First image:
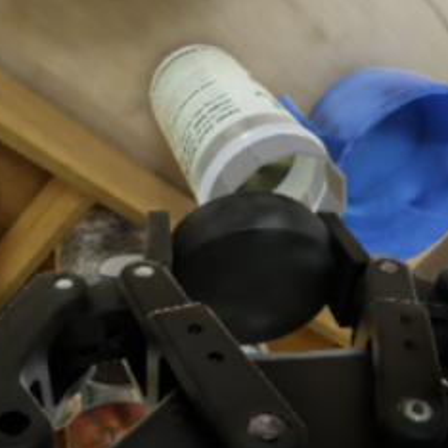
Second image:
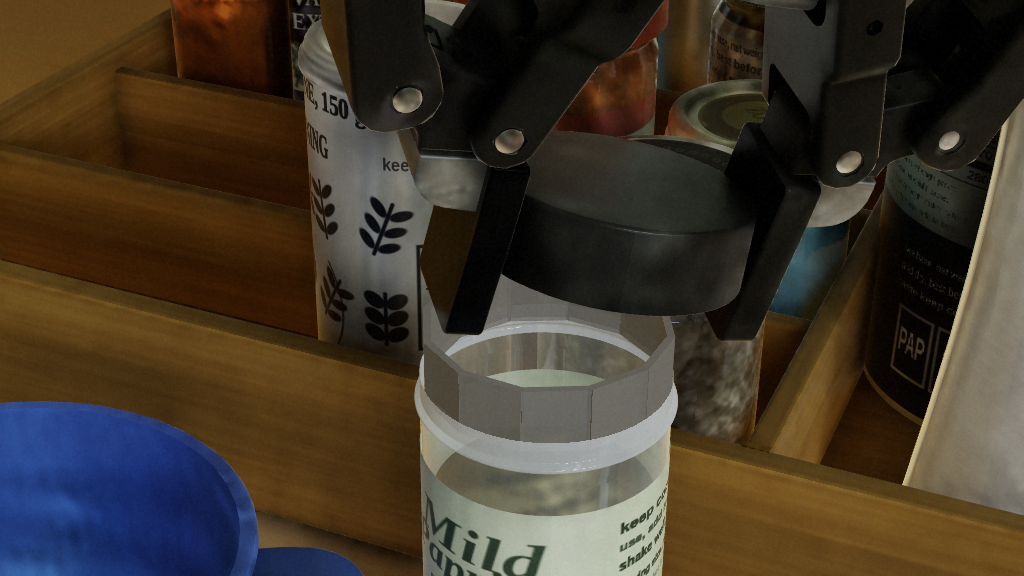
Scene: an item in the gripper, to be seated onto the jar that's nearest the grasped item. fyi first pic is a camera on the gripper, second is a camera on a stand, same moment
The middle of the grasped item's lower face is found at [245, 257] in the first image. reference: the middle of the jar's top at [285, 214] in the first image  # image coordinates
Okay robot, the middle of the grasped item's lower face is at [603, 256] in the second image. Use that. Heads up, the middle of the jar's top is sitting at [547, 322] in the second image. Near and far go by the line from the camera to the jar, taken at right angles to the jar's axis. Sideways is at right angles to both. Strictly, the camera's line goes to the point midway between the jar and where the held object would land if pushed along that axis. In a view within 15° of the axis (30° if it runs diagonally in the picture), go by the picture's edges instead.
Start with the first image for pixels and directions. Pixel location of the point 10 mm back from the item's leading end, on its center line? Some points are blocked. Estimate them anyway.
[249, 280]

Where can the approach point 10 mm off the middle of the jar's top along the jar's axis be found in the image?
[298, 232]

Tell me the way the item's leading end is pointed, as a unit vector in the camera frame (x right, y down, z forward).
[-0.01, -0.58, 0.82]

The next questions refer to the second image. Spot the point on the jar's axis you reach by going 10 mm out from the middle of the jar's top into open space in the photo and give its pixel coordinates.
[548, 273]

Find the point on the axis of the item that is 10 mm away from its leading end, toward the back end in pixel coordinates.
[614, 205]

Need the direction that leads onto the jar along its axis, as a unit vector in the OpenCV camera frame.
[-0.01, 0.86, 0.50]

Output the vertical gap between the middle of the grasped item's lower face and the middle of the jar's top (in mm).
5.4

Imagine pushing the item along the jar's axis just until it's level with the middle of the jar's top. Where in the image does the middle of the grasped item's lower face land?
[602, 281]

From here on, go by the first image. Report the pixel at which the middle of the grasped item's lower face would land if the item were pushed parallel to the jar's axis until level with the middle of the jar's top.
[239, 246]

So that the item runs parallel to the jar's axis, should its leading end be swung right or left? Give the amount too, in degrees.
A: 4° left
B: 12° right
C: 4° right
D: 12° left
D

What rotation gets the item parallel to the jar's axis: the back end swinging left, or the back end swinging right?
right

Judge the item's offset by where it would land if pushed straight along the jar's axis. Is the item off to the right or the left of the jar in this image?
The left

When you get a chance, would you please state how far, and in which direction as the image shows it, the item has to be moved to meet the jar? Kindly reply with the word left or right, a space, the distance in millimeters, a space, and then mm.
right 17.7 mm

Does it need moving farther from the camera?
No.

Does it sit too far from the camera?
Yes.

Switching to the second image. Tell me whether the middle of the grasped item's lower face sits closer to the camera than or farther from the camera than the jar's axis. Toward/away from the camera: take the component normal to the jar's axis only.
farther
